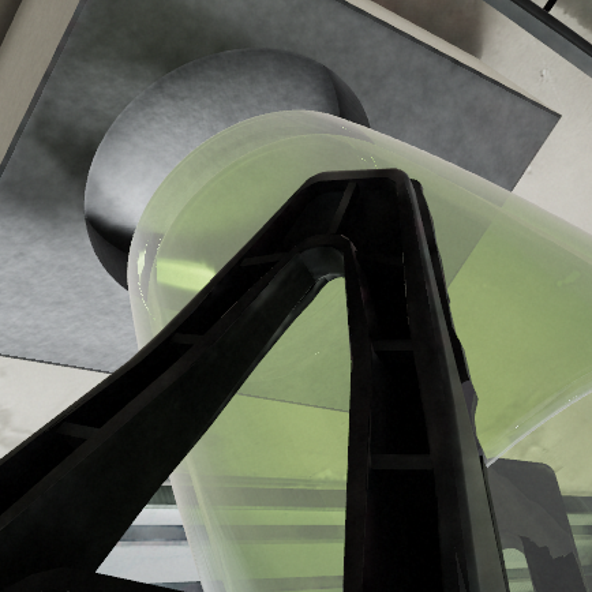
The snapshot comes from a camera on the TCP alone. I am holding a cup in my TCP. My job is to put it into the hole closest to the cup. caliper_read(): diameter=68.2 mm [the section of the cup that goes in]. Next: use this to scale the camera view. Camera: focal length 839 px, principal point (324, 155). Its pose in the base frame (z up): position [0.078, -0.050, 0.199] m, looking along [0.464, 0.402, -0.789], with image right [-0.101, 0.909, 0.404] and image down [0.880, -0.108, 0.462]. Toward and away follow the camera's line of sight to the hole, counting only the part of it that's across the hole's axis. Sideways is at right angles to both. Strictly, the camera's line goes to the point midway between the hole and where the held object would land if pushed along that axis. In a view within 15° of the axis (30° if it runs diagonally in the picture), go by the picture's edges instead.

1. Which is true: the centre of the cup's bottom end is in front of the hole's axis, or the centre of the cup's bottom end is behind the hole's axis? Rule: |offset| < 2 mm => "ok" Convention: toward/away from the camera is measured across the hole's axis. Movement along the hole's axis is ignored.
ok
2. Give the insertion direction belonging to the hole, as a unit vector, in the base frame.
[0.00, 0.00, -1.00]
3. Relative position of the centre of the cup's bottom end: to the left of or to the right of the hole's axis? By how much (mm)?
0.8 mm left
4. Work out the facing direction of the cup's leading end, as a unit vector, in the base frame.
[0.02, -0.08, -1.00]
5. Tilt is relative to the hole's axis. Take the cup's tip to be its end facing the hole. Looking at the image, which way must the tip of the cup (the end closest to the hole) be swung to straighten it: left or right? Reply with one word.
right
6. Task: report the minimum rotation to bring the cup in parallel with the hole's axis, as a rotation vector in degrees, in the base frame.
[5, 1, 0]
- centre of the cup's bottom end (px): (267, 240)
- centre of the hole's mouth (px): (238, 189)
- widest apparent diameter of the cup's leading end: 292 px
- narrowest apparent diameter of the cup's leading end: 217 px
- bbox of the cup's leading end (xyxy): [125, 108, 388, 358]
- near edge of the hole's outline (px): (164, 75)
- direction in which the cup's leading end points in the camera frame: [-0.48, -0.43, 0.77]
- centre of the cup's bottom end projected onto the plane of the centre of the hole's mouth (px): (235, 190)
